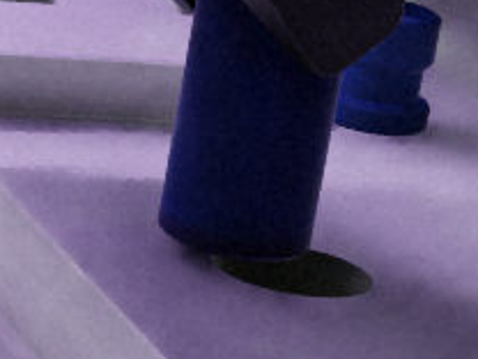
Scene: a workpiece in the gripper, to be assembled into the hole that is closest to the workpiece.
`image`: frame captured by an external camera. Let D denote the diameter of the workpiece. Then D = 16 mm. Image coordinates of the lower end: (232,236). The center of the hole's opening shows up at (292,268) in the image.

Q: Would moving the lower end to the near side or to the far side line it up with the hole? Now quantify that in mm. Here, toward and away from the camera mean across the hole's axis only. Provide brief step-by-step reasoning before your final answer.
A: Lower end at (232,236), hole at (292,268)
Gap along the axis ≈ 1.6 mm
Pushed straight in, it lands at (230,251)
Its miss has a component of 6.4 px to the far side
Scale that way ≈ 2.79 px/mm
Offset = 6.4 / 2.79 = 2.3 mm
=> 2.3 mm to the near side

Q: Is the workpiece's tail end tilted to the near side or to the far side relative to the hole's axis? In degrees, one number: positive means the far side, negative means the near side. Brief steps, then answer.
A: If it were straight, the workpiece would be seen about 73° from end-on
It's seen about 73° from end-on
Its tail end leans 73 - 73 = 0°
=> 0

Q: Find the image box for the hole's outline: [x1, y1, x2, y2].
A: [212, 241, 373, 296]

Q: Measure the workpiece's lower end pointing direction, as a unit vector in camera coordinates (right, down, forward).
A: [-0.14, 0.94, 0.30]

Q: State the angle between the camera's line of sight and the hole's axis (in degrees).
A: 73

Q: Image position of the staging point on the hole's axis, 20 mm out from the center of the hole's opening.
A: (325,83)

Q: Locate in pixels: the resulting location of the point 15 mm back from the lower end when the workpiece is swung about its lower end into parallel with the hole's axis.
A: (257,99)
